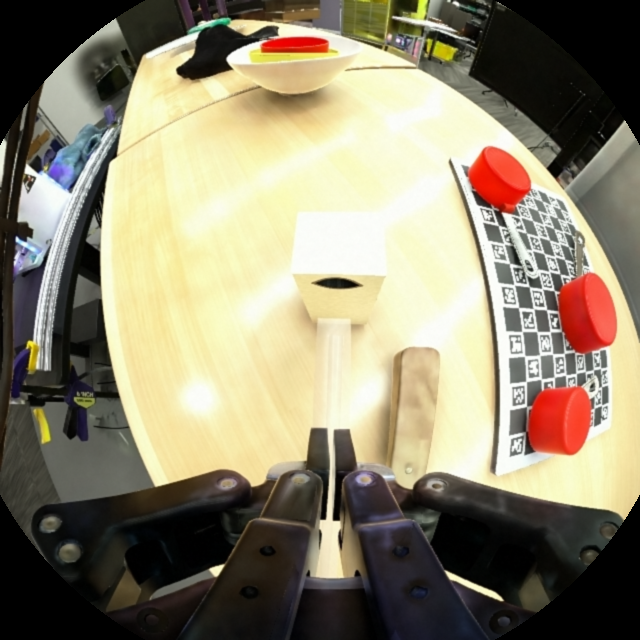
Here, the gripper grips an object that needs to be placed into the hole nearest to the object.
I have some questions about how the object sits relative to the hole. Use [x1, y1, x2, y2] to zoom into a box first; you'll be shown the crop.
[200, 250, 440, 490]
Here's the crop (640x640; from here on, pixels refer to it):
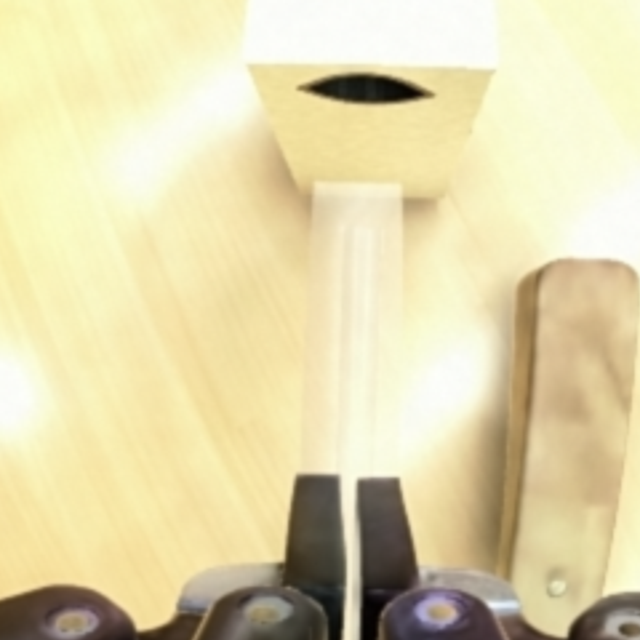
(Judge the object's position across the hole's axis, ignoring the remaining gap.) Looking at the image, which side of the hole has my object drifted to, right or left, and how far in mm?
Left, 1 mm
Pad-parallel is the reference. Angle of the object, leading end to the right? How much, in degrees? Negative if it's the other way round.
0
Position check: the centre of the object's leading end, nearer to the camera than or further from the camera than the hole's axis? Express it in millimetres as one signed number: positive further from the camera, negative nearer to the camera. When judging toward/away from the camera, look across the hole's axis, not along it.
6
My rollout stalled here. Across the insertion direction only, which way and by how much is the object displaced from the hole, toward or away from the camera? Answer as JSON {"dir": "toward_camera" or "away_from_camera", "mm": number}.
{"dir": "away_from_camera", "mm": 6}
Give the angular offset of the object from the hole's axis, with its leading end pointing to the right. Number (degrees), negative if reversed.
-1
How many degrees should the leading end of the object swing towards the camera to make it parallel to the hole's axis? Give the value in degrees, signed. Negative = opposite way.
-14
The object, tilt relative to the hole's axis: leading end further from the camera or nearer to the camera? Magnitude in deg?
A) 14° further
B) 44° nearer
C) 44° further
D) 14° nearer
D
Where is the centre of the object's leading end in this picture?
(357, 182)
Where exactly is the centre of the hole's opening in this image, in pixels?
(366, 89)
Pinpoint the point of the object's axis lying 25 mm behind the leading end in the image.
(354, 342)
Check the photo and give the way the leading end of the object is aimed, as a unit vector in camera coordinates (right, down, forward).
[0.02, -1.00, 0.01]
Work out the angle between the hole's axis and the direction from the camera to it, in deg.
67
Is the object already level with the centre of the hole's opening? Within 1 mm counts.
no
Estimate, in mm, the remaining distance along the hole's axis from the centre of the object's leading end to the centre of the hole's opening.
13 mm
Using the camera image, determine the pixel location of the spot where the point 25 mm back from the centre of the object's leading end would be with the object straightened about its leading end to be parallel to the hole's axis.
(350, 346)
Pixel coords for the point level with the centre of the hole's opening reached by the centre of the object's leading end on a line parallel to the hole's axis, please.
(360, 103)
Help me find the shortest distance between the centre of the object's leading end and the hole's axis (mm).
6
